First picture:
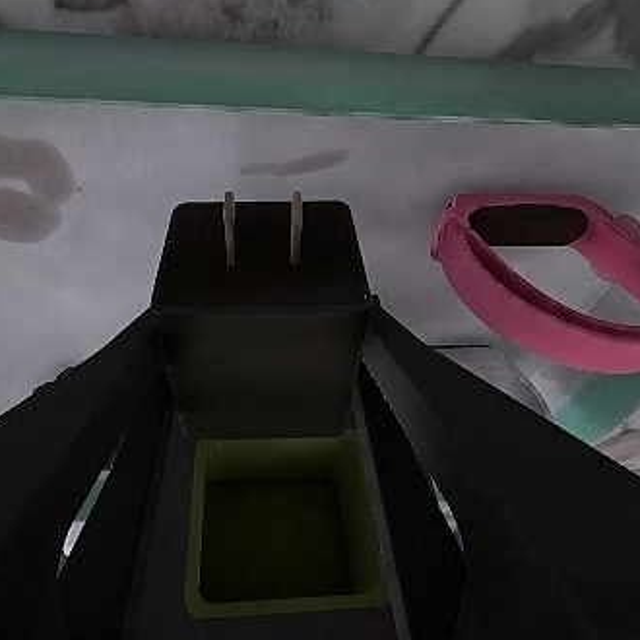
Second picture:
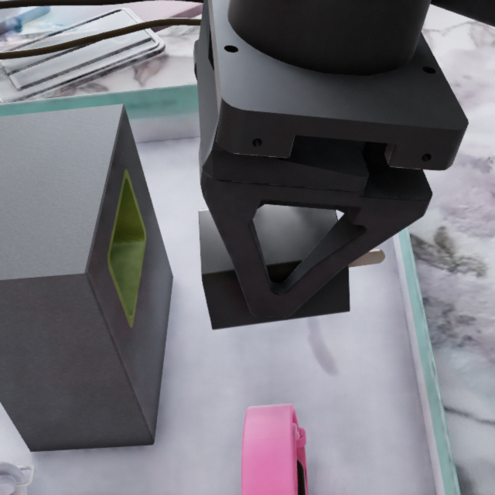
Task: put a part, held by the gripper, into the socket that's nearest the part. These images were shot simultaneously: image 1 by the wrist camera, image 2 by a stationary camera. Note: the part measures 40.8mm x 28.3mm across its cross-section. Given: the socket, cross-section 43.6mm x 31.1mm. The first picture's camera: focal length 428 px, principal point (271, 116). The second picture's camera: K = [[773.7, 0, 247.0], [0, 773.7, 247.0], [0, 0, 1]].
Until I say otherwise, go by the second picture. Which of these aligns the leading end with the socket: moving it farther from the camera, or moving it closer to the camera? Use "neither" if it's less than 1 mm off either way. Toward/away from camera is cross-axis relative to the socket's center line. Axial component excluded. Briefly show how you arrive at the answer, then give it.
The second picture: leading end at (204, 269), socket at (128, 246)
The first picture: leading end at (264, 377), socket at (286, 509)
Let g be the gap along the axis, d the offset away from the second picture's camera, and s the offset downward in the second picture
s ≈ 10.4 mm
In the second picture it looks 27.5 mm out along the axis: 0.97 g + 0.25 d = 27.5
In the first picture it looks -16.9 mm across the axis (right is positive): -0.97 d + 0.25 s = -16.9
Solving: g = 23.2 mm, d = 20.1 mm
Final answer: closer
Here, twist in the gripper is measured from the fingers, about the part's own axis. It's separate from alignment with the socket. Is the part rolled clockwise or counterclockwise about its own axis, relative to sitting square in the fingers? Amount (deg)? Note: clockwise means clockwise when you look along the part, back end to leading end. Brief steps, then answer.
Across its leading end, its midline runs from (198, 241) to (210, 295)
Square in the fingers, that would run from (198, 241) to (210, 294)
So it's rolled about 0°
Final answer: 0°
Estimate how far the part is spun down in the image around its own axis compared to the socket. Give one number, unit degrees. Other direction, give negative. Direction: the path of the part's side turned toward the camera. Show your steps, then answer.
Across its leading end, its midline runs from (198, 241) to (210, 295)
Matched to the socket, that would run from (198, 242) to (209, 294)
So it's rolled about 2° up in the image
Final answer: -2
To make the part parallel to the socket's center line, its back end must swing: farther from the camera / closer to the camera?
closer
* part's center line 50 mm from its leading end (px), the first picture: (261, 254)
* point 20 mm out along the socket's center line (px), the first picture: (296, 481)
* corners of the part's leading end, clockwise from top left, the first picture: (195, 329), (332, 326), (347, 437), (180, 441)
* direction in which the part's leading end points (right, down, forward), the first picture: [0.00, 0.84, 0.54]
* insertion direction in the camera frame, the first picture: [-0.10, 0.83, 0.55]
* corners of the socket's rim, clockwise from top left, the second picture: (126, 174), (145, 236), (131, 322), (109, 259)
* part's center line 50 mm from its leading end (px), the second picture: (335, 251)
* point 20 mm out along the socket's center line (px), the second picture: (184, 242)
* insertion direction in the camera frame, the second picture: [-0.99, 0.08, 0.10]
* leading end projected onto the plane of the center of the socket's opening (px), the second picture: (144, 273)
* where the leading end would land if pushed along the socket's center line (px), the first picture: (257, 416)
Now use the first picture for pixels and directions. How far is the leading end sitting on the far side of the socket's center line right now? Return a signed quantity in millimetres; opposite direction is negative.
17.8
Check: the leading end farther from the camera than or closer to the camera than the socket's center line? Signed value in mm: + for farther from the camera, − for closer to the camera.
17.8
